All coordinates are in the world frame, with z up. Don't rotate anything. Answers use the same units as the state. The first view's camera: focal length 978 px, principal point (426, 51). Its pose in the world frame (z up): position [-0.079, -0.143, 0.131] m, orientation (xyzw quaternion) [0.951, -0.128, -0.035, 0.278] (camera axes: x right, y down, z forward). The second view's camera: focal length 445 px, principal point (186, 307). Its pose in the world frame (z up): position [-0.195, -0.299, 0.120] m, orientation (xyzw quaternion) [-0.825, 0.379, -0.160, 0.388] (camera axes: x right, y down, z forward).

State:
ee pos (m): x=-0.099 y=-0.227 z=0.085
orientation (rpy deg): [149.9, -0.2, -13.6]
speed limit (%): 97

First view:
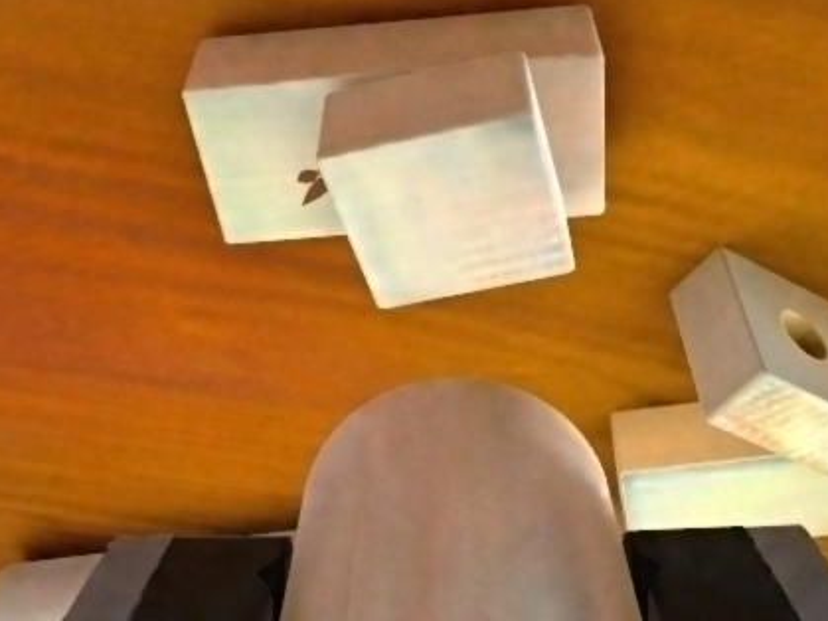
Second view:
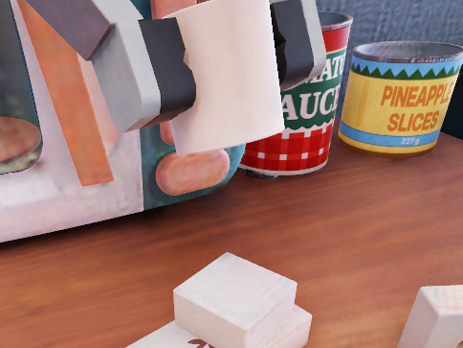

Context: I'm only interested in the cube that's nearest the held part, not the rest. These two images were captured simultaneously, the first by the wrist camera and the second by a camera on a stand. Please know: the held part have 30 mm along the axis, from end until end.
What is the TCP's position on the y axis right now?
-0.227
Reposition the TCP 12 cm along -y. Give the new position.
x=-0.099 y=-0.347 z=0.085
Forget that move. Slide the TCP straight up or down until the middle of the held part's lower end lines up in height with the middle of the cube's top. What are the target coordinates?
x=-0.099 y=-0.227 z=0.039
